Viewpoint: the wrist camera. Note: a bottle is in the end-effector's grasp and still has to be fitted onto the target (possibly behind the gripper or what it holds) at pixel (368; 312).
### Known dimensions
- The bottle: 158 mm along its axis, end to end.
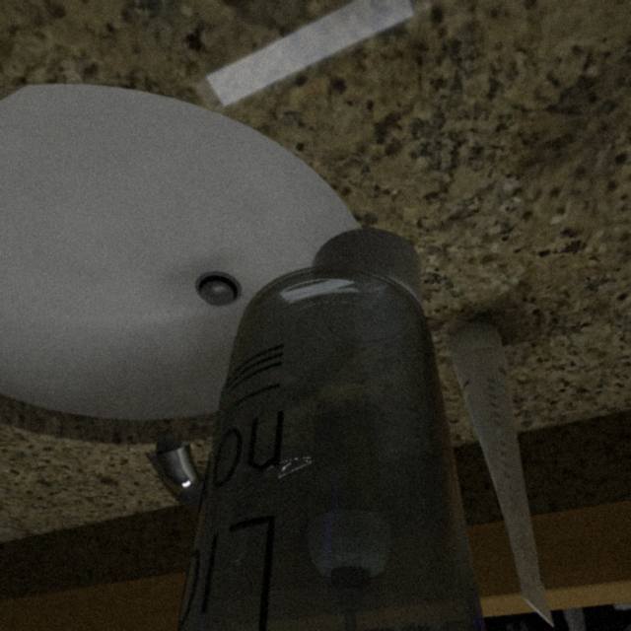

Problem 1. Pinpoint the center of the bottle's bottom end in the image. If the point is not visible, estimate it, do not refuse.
[333, 332]

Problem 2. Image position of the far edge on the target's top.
[368, 347]

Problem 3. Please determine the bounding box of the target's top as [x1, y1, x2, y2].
[316, 273, 422, 347]

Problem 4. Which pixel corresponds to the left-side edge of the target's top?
[315, 314]

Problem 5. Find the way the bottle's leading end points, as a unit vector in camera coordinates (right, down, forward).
[0.03, -0.71, 0.70]

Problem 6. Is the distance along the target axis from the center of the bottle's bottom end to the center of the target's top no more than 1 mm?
no

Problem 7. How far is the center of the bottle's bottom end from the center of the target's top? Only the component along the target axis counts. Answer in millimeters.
11 mm

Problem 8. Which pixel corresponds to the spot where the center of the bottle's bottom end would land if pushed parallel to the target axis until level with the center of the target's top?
[333, 307]

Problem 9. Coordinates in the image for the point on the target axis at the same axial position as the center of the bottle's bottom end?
[369, 338]

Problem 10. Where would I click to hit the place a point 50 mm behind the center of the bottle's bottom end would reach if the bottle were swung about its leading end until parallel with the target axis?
[332, 492]

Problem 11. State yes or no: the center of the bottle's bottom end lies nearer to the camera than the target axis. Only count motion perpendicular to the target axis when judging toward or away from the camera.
yes

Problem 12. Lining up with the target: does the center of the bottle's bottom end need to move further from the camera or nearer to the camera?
further

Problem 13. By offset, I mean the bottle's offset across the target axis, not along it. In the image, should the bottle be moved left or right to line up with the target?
Right

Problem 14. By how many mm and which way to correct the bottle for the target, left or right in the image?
11 mm right

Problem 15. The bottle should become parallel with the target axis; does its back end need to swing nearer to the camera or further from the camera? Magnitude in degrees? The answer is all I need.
0°
